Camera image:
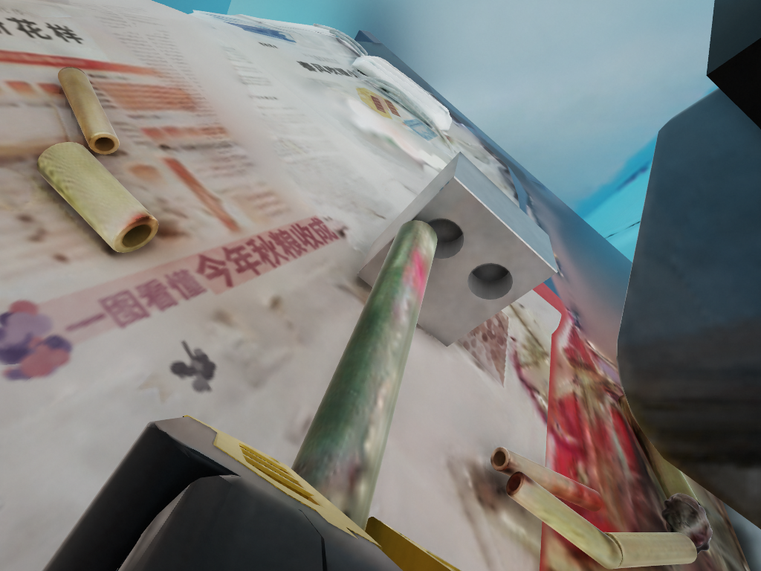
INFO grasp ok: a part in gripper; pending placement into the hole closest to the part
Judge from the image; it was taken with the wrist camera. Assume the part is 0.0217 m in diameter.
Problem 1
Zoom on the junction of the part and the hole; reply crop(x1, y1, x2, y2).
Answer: crop(350, 190, 490, 330)
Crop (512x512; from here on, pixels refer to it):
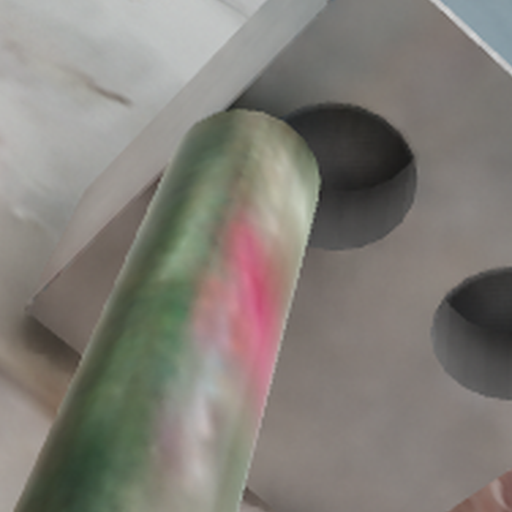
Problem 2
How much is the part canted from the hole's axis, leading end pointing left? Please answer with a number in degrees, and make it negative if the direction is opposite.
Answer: 0
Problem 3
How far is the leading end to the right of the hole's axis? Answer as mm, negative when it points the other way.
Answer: -12.3
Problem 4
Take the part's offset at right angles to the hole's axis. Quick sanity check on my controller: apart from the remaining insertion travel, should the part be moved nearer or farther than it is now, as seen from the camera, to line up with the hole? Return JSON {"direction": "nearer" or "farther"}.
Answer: {"direction": "nearer"}
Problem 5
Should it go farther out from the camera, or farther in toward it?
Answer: Farther in toward the camera, 2.6 mm.
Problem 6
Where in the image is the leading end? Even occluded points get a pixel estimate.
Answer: x=244, y=178
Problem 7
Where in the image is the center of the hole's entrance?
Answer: x=333, y=178
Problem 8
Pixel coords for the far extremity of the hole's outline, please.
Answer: x=312, y=247
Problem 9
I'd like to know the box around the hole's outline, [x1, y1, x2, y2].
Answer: [251, 103, 416, 250]
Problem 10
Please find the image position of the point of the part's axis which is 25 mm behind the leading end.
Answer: x=214, y=264
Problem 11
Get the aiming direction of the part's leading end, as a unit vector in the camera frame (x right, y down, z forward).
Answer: [0.23, -0.54, 0.81]
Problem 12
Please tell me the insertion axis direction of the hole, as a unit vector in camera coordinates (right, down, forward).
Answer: [0.23, -0.56, 0.80]
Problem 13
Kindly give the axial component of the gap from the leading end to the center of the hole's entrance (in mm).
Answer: 1.8 mm
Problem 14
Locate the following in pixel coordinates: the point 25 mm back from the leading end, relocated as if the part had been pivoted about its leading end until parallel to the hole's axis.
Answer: x=214, y=266
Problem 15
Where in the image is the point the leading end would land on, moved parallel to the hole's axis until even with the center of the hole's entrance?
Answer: x=246, y=172
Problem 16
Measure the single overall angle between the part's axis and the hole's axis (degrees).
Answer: 1°
